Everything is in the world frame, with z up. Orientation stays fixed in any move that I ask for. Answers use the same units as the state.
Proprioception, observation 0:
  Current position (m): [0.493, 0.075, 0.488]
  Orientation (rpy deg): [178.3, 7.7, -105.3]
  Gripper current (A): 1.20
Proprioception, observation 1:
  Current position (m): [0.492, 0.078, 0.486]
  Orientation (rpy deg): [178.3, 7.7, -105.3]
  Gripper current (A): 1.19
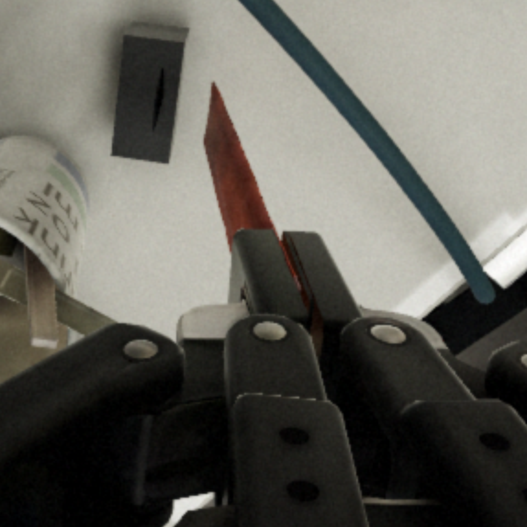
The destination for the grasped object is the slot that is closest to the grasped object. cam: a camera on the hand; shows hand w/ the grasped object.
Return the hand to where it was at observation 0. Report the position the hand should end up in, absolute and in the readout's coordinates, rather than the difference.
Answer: [0.493, 0.075, 0.488]
